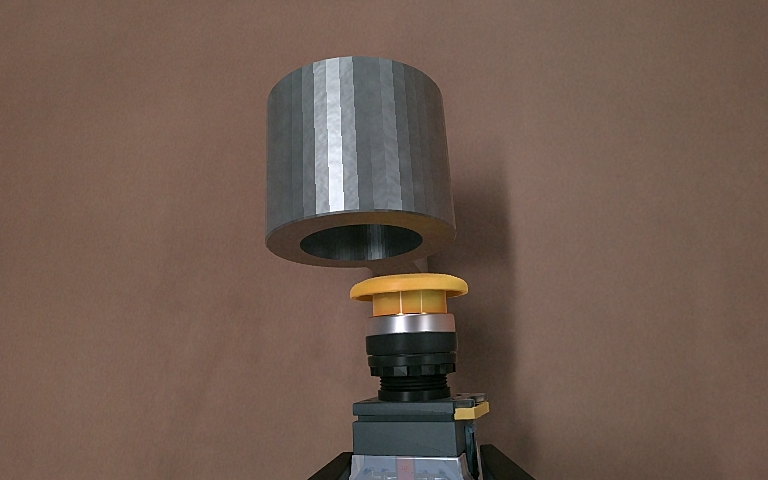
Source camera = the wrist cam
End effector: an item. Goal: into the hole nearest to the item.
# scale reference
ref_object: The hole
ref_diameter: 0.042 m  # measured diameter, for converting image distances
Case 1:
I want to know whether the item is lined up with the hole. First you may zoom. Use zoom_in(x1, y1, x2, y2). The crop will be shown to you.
zoom_in(200, 30, 650, 480)
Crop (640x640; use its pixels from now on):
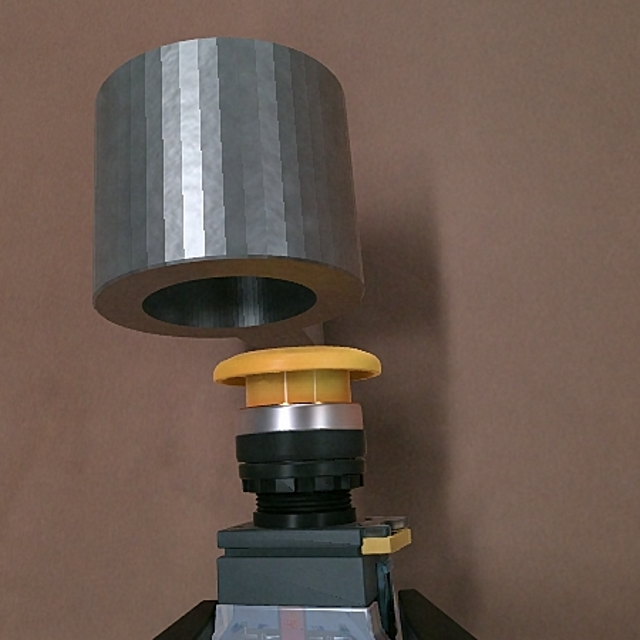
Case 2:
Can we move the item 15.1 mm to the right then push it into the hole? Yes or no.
No. That move goes the wrong way. Tilt the item's tail end 5 degrees toward the viewer, pivoting on its leading end. Move the item 15.1 mm to the left. Then guide it straight in.
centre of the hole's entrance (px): (229, 304)
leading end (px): (296, 352)
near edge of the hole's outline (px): (224, 276)
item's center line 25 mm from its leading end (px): (302, 460)
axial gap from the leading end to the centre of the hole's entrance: 12.7 mm
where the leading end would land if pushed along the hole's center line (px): (292, 300)
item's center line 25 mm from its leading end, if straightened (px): (303, 460)
